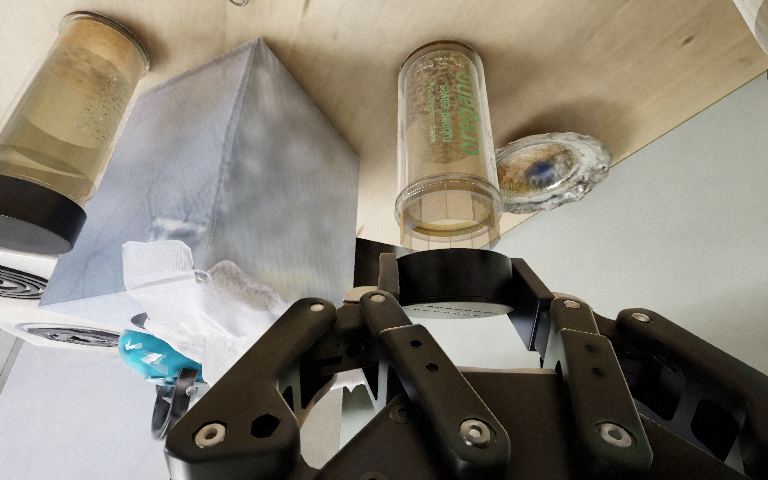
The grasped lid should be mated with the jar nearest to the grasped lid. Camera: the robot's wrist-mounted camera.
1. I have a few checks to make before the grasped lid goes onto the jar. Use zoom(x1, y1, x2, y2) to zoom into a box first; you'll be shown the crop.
zoom(330, 210, 520, 400)
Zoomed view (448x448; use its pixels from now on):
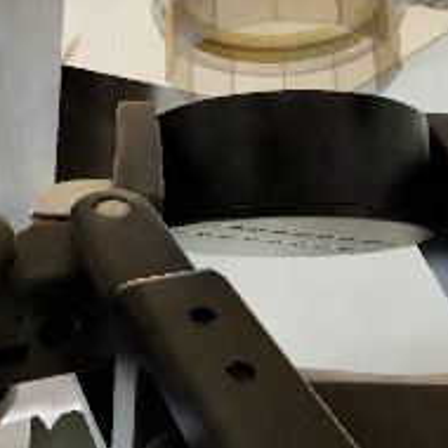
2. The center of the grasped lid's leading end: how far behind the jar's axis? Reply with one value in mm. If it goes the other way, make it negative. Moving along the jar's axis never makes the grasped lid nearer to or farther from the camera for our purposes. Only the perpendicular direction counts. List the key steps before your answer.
Leading end at (282, 130), jar at (281, 74)
Gap along the axis ≈ 11.3 mm
Pushed straight on, it lands at (279, 74)
Its miss has a component of 0.8 px toward the viewer
Scale that way ≈ 2.36 px/mm
Offset = 0.8 / 2.36 = 0.3 mm
So: -0.3
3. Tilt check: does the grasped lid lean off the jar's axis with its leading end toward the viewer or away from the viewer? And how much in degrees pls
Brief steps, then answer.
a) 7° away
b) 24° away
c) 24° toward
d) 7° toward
Leading end at (282, 130)
10 mm back along its center line: (284, 185)
If it were straight, that would be at (284, 182)
The difference has a component of 2.5 px away from the viewer
At about 1.88 px/mm, that's 2.5 / 1.88 = 1.3 mm
Its back end leans asin(1.3 / 10) = 7° that way, so its leading end points toward the viewer
So: d
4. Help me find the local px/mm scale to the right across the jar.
5.4
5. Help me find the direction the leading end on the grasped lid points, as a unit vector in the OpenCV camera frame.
[0.01, -0.95, 0.32]
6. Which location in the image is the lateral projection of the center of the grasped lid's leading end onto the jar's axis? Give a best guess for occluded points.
(284, 130)
